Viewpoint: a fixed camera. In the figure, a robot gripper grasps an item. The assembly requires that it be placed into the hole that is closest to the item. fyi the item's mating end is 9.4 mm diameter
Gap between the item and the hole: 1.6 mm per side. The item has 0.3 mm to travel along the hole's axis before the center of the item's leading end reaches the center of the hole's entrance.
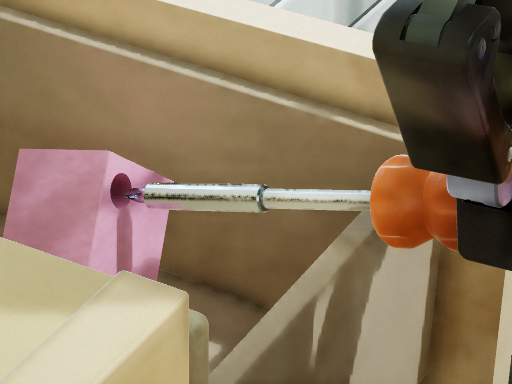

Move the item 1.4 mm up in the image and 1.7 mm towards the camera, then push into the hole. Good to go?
Yes. It's already straight, so go ahead.
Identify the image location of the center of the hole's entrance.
(121, 191)
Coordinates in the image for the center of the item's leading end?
(124, 195)
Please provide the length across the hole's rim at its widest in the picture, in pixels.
36 px
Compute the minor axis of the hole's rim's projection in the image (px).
21 px
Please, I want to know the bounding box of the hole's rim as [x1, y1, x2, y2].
[110, 172, 131, 209]
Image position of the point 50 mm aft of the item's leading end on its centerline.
(245, 198)
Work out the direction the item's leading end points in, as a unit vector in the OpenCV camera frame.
[-0.85, -0.02, 0.53]
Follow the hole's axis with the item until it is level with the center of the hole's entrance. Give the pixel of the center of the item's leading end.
(123, 195)
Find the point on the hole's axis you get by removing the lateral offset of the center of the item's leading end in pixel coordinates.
(121, 191)
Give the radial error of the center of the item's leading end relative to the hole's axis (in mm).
2.2 mm
